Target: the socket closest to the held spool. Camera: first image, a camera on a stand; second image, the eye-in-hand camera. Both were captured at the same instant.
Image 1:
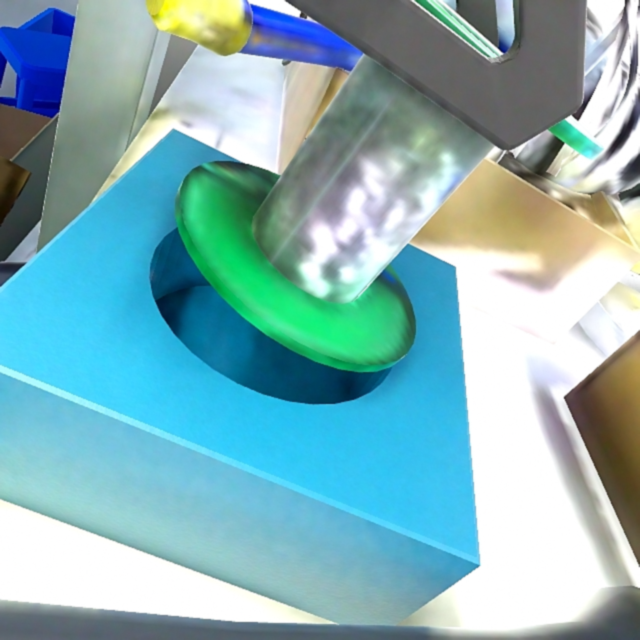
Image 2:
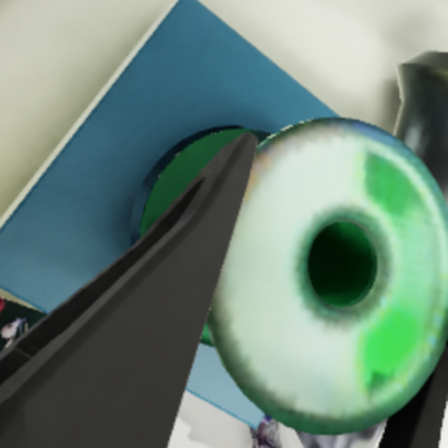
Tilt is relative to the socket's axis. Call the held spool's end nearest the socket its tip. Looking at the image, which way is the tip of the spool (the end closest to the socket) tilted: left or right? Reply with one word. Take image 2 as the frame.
left
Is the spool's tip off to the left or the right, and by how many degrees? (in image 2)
The left, 3°
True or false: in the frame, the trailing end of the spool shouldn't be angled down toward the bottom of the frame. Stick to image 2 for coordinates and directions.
False
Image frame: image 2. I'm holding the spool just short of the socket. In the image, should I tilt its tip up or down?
Up
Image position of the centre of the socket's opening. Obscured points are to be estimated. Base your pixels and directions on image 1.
[282, 297]
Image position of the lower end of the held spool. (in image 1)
[303, 261]
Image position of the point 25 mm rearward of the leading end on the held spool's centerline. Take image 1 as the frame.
[354, 196]
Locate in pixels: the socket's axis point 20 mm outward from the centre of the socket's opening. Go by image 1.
[307, 249]
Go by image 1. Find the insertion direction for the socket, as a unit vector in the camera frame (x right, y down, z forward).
[-0.41, 0.68, 0.61]
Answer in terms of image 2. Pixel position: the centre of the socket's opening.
[228, 221]
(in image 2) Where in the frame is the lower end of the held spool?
[242, 232]
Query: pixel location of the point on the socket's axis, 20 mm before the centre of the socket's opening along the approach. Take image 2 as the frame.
[244, 236]
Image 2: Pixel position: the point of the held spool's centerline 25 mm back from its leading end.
[268, 240]
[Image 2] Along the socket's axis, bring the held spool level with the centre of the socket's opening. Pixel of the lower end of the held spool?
[230, 221]
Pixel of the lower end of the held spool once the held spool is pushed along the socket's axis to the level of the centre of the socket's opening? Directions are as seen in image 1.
[283, 299]
